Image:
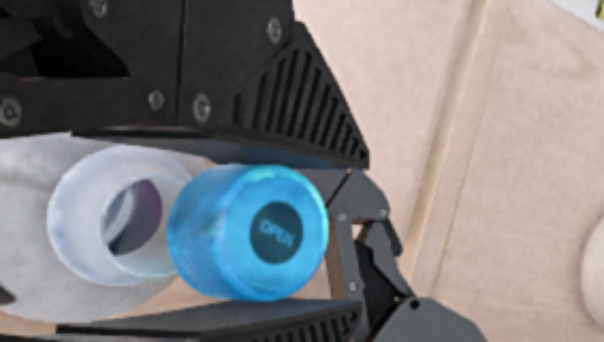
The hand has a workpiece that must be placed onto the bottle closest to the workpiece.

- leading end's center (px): (229, 231)
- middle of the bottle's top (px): (156, 224)
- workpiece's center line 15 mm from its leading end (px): (271, 232)
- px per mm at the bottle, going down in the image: 4.6
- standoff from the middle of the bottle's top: 0.0076 m
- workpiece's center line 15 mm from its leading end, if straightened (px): (261, 240)
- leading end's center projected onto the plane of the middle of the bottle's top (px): (214, 226)
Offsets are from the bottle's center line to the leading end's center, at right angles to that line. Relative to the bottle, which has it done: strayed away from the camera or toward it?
away
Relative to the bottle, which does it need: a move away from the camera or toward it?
toward
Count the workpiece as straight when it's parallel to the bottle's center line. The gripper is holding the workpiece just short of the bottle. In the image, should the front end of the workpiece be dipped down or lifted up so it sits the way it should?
up
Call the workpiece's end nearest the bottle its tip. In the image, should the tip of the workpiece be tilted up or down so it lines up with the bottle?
up
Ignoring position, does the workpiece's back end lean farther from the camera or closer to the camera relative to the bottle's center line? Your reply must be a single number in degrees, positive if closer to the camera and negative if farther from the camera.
-7
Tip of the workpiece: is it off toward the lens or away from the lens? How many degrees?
Toward the lens, 7°
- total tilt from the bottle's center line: 11°
